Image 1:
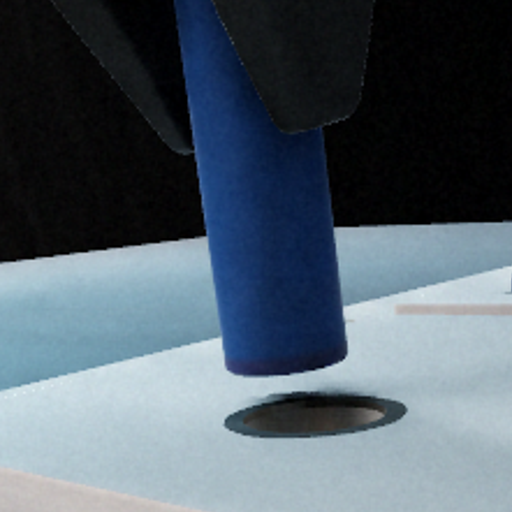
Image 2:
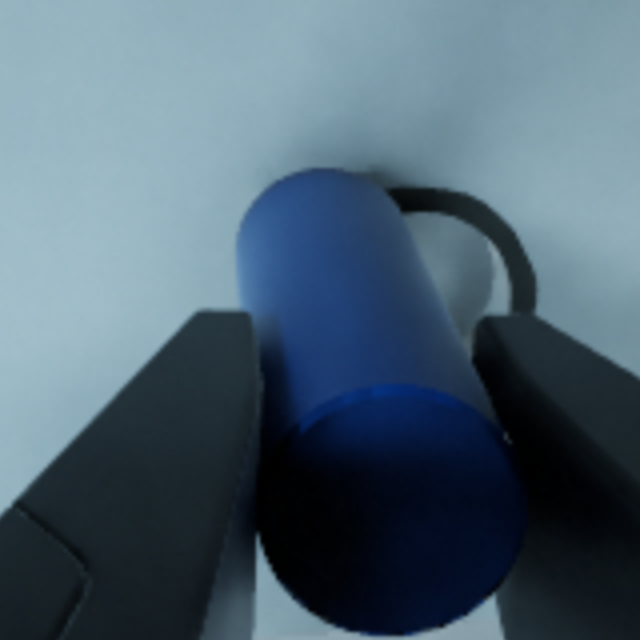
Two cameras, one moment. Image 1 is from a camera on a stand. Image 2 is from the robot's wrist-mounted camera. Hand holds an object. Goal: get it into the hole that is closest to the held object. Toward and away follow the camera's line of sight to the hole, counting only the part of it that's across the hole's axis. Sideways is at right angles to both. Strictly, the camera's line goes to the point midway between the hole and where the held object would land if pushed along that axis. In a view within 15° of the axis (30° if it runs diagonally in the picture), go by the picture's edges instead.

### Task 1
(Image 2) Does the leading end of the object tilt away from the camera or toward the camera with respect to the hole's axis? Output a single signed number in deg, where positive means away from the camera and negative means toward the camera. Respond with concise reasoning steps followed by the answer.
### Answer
If it were straight, the object would be seen about 17° from end-on
It's seen about 19° from end-on
Its back end leans 19 - 17 = 2° away from the camera, so its leading end points toward the camera
=> -2
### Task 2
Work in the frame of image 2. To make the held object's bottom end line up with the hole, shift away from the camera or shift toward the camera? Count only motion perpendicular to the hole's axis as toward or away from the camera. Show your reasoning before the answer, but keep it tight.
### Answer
Image 2: leading end at [322, 251], hole at [422, 300]
Image 1: leading end at [286, 363], hole at [313, 415]
Let g be the gap along the axis, d the offset away from image 2's camera, and s the offset to the right in image 2
s ≈ -6.4 mm
In image 2 it looks -8.0 mm out along the axis: 0.34 g + 0.94 d + 0.06 s = -8.0
In image 1 it looks 7.0 mm out along the axis: 0.97 g - 0.21 d - 0.07 s = 7.0
Solving: g = 4.6 mm, d = -9.8 mm
=> away
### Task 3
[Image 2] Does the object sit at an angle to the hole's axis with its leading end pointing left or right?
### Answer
right
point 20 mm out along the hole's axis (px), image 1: [300, 248]
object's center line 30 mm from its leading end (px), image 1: [257, 130]
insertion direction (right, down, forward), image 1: [0.11, 0.98, 0.18]
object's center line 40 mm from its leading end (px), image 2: [375, 445]
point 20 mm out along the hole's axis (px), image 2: [463, 375]
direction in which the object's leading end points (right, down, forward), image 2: [0.01, -0.15, 0.99]
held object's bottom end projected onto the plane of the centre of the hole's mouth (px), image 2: [317, 237]
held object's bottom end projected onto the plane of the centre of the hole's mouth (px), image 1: [289, 397]
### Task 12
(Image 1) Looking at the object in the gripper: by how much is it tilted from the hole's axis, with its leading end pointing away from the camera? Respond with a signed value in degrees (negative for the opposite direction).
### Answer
1
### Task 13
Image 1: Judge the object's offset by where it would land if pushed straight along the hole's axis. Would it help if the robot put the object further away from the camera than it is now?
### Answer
No
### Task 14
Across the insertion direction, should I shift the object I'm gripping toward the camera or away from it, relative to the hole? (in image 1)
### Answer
I should shift it toward the camera.
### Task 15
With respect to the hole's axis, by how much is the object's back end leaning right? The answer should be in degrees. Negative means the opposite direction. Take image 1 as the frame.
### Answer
-2
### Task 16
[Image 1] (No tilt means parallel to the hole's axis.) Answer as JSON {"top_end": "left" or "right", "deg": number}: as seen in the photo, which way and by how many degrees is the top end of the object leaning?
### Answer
{"top_end": "left", "deg": 2}
